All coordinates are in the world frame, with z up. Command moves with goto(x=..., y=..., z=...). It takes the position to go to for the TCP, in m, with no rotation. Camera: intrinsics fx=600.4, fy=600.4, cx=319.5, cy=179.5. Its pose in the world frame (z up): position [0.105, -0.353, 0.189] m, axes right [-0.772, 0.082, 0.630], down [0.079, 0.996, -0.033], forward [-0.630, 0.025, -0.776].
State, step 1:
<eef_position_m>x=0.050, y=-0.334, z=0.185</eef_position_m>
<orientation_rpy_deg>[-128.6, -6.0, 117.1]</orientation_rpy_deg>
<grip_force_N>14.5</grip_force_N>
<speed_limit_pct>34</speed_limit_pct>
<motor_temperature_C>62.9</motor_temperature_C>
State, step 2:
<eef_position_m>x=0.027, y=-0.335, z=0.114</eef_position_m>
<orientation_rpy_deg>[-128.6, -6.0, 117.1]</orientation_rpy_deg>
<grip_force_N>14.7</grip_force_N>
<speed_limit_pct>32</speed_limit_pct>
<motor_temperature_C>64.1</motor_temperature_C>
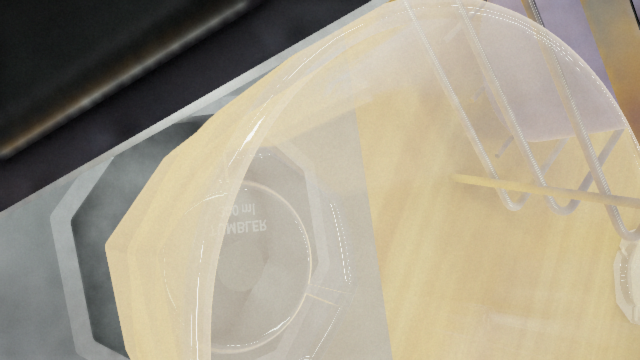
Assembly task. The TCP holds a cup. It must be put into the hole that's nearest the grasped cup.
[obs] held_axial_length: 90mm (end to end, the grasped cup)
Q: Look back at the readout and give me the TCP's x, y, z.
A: x=0.027, y=-0.335, z=0.114
